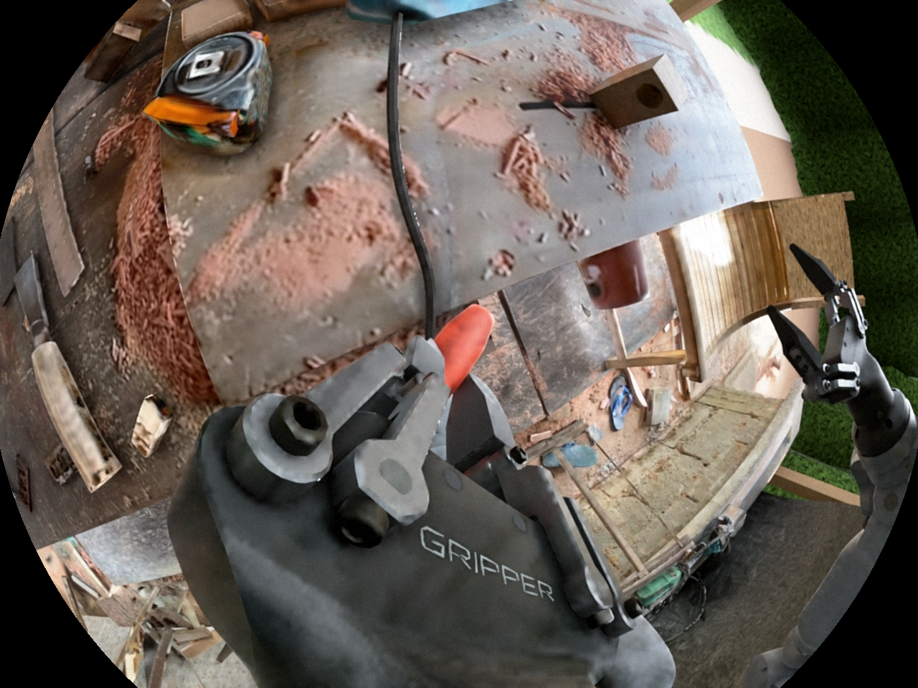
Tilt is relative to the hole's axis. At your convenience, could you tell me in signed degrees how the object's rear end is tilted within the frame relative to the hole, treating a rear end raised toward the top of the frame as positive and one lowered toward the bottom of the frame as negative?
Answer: +15°
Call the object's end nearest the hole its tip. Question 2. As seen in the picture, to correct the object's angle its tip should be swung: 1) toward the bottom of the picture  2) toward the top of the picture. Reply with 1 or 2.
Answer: 2
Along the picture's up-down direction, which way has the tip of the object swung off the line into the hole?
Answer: Downward
